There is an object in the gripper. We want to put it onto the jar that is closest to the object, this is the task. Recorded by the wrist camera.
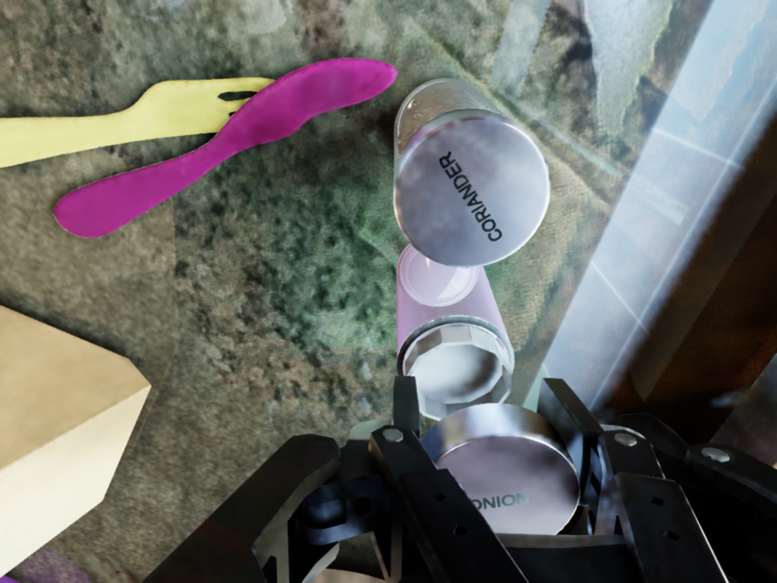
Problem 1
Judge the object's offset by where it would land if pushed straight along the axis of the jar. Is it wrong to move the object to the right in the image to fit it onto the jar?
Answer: Yes

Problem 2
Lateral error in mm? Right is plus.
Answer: 4.4 mm

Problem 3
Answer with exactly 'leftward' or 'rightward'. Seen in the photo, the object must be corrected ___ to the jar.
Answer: leftward

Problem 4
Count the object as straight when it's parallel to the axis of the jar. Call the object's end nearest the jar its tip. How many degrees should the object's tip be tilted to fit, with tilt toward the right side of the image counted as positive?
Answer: 1.9°

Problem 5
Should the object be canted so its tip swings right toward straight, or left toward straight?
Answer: Right

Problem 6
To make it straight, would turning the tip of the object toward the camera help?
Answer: Yes

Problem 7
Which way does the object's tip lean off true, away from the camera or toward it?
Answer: Away
